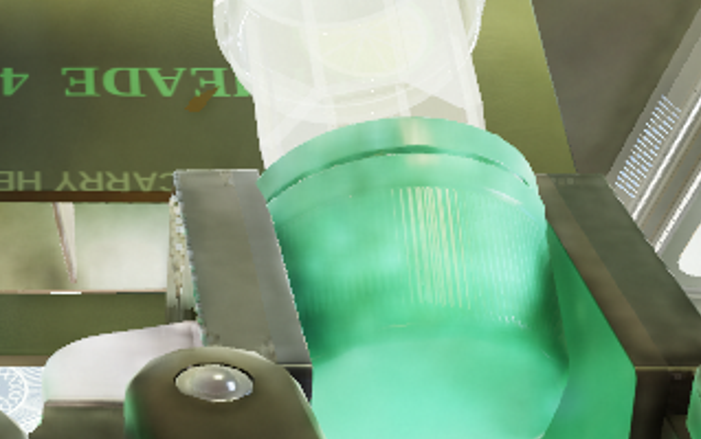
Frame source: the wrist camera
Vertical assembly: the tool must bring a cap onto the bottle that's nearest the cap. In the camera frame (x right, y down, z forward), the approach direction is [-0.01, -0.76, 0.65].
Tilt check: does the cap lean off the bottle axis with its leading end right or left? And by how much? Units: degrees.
right, 2°
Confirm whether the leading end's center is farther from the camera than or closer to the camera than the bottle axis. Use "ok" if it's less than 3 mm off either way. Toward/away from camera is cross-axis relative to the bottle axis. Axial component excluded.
ok
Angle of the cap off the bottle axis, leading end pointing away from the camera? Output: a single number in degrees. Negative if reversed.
-5
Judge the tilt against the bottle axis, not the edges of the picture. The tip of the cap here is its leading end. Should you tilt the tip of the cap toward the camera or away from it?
away
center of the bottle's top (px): (375,154)
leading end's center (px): (388,208)
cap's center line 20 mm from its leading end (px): (414,404)
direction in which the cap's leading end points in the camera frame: [0.00, -0.82, 0.58]
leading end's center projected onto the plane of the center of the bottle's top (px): (377,151)
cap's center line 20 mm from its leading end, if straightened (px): (421,391)
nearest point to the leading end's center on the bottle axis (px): (385,211)
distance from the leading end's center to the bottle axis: 0.0005 m
